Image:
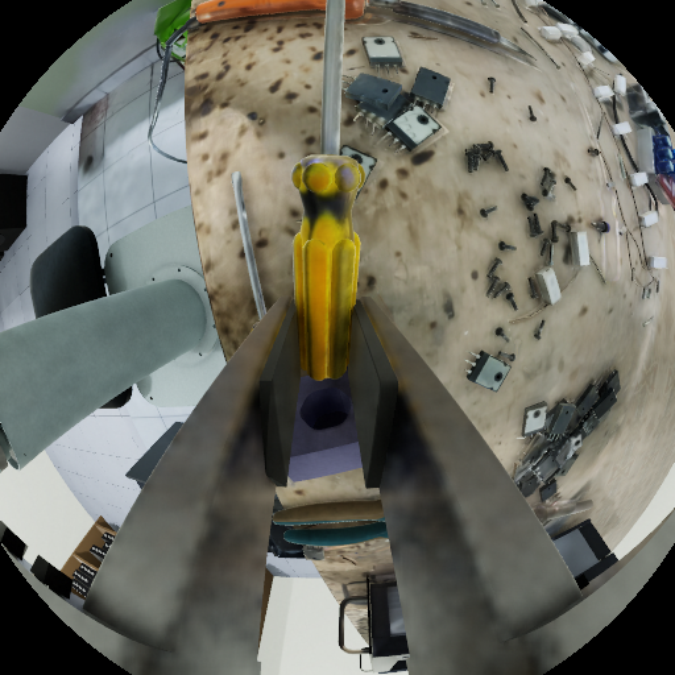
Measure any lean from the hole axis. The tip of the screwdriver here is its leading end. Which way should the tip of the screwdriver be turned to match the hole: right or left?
Right

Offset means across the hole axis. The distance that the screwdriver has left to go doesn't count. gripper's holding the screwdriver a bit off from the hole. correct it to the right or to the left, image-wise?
to the left

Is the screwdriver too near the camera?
No
